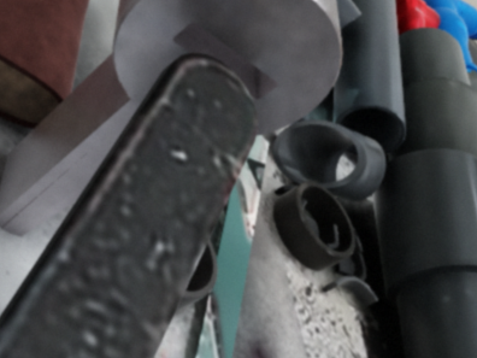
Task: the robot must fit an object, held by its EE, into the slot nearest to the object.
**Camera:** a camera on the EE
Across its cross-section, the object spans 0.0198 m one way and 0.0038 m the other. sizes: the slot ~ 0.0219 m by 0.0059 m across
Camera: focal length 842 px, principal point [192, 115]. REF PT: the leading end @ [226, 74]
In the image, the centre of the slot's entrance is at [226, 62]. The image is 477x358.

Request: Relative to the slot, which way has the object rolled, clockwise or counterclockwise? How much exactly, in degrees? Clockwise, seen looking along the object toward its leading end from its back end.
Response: counterclockwise, 3 degrees

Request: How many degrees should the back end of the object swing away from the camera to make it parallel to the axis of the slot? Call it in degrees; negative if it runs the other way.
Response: +7

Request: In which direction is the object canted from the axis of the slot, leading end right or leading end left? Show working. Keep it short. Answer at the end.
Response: Leading end at [226, 74]
50 mm back along its center line: [112, 279]
If it were straight, that would be at [224, 322]
The difference has a component of 111.6 px left
At about 7.29 px/mm, that's 111.6 / 7.29 = 15.3 mm
Its back end leans asin(15.3 / 50) = 18° that way, so its leading end points right
So: right

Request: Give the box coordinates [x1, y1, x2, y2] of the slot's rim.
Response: [170, 21, 280, 100]

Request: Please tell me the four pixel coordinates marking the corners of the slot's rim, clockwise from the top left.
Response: [170, 39], [193, 21], [280, 84], [257, 100]

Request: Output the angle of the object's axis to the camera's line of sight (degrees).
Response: 40 degrees

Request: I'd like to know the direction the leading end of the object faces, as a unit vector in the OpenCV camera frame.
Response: [0.34, -0.59, 0.73]

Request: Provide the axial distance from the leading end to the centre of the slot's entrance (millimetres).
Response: 3.1 mm

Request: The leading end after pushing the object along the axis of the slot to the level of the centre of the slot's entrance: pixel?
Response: [226, 62]

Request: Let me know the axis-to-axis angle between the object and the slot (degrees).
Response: 19 degrees

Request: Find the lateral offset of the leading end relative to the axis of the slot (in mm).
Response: 0.1 mm
